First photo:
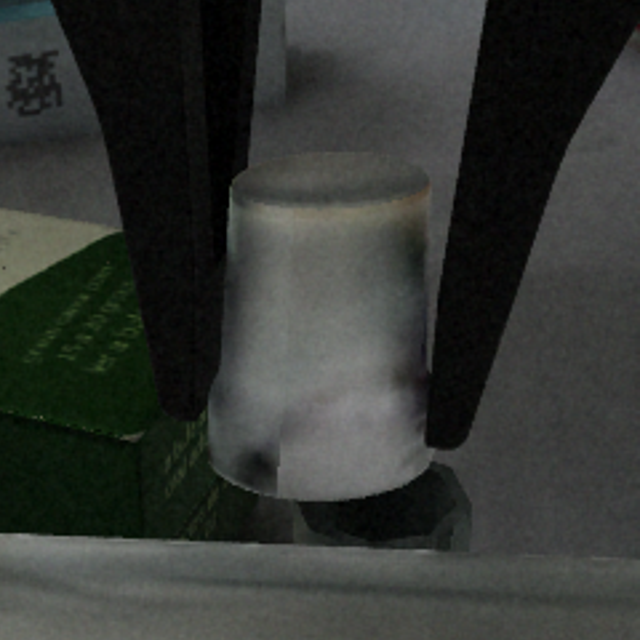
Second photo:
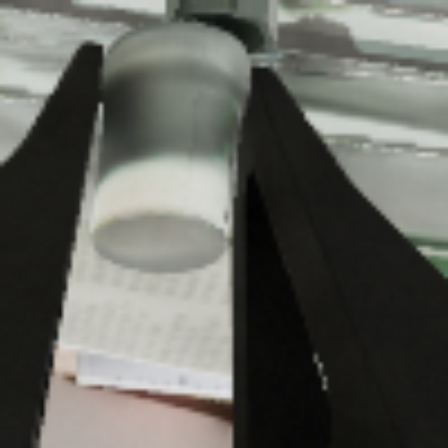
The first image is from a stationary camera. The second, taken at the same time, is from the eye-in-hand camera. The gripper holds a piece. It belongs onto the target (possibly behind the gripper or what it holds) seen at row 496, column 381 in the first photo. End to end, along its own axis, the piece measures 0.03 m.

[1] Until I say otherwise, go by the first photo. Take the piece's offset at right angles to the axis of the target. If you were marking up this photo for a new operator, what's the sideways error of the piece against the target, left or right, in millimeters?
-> Left, 6 mm
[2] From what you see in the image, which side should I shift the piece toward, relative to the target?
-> The right
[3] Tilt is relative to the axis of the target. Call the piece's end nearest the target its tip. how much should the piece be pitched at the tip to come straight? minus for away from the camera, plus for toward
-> -10°
